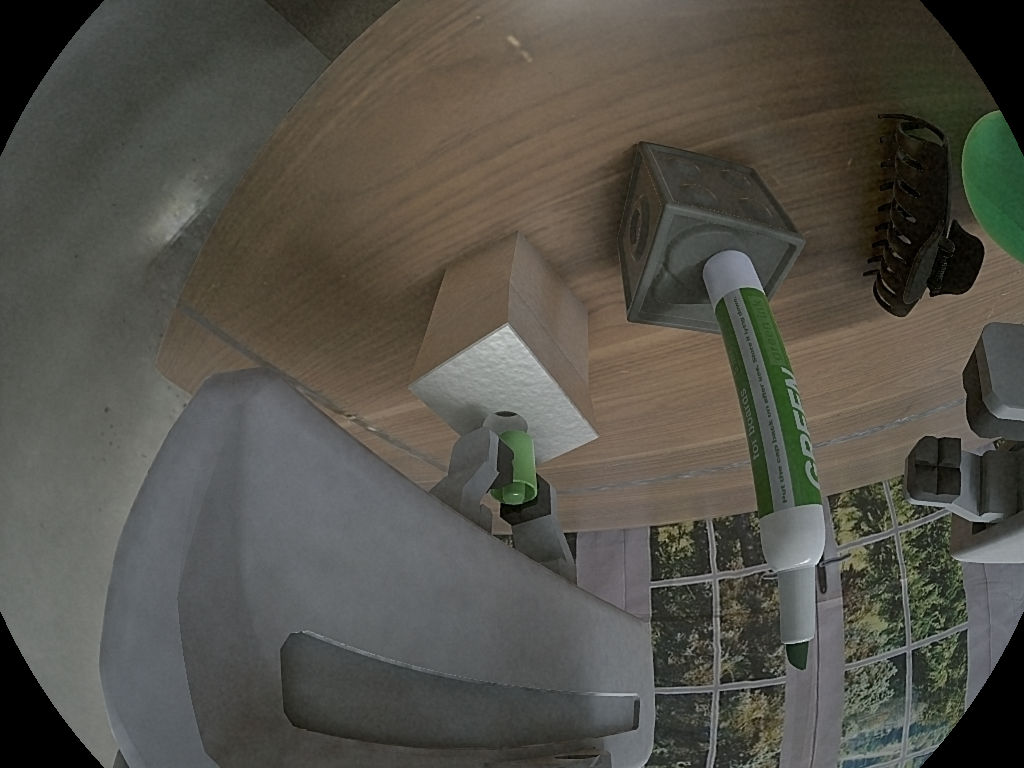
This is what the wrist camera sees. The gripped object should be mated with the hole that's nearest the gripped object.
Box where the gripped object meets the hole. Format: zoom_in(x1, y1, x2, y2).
zoom_in(440, 380, 590, 530)
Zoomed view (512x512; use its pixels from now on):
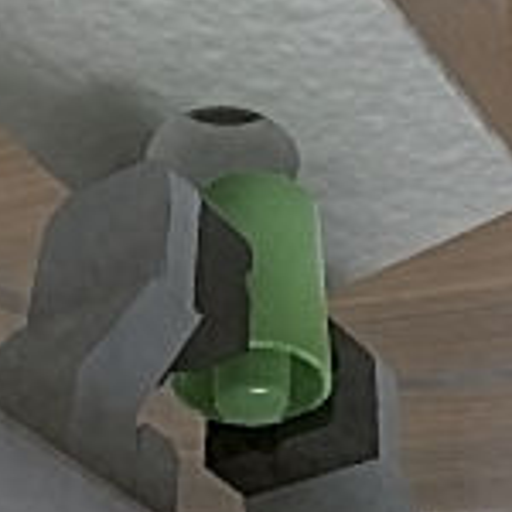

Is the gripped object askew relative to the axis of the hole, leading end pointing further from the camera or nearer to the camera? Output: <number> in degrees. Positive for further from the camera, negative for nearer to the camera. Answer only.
-4

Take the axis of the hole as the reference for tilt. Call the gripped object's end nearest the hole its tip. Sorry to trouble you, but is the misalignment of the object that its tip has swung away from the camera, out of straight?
No

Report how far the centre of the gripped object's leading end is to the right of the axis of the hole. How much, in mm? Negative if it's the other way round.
4

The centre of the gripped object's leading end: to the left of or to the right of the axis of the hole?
Right

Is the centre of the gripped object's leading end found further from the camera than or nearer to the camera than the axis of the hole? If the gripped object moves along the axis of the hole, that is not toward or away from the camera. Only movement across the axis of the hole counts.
Further

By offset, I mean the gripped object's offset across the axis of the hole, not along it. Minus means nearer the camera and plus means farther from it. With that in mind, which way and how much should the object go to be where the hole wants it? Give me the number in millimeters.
-4 mm

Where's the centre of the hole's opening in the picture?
(222, 163)

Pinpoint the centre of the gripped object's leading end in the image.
(252, 213)

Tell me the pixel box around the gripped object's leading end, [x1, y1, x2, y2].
[187, 170, 317, 252]

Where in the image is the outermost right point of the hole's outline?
(299, 164)

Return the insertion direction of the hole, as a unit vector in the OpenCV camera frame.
[0.01, -0.62, 0.79]

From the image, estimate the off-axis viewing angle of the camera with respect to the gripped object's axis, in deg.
51

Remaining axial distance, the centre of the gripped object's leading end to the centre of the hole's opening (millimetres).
4 mm

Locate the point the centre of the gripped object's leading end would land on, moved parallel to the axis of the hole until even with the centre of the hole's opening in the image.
(253, 190)

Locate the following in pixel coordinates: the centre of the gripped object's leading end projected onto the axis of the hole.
(221, 186)
